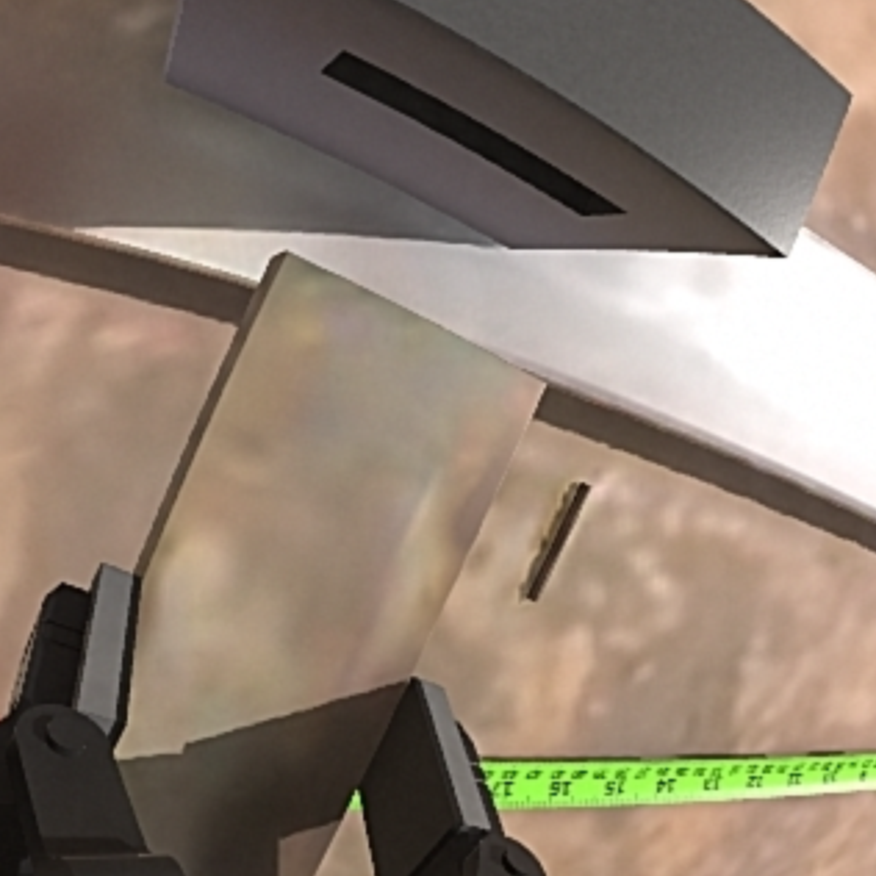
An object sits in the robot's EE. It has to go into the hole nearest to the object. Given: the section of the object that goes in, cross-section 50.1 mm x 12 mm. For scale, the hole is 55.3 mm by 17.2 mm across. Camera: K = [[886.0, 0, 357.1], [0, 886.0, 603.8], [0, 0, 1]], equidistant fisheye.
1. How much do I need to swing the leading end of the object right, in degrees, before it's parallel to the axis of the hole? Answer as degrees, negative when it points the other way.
0.8
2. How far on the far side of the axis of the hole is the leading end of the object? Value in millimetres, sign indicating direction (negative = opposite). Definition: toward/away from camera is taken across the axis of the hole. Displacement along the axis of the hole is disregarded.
0
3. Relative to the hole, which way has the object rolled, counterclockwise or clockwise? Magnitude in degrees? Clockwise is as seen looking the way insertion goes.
0.3° clockwise
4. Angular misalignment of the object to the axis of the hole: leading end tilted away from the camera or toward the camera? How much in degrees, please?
5.3° away
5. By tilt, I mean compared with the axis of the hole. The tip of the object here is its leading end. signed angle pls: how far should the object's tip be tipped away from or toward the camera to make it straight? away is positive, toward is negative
-5.3°
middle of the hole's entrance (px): (476, 138)
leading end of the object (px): (412, 318)
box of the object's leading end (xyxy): [270, 249, 548, 383]
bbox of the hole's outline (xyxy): [319, 49, 629, 216]
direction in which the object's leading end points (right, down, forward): [0.40, -0.90, -0.15]
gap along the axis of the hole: 33 mm
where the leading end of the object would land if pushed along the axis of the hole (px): (493, 146)
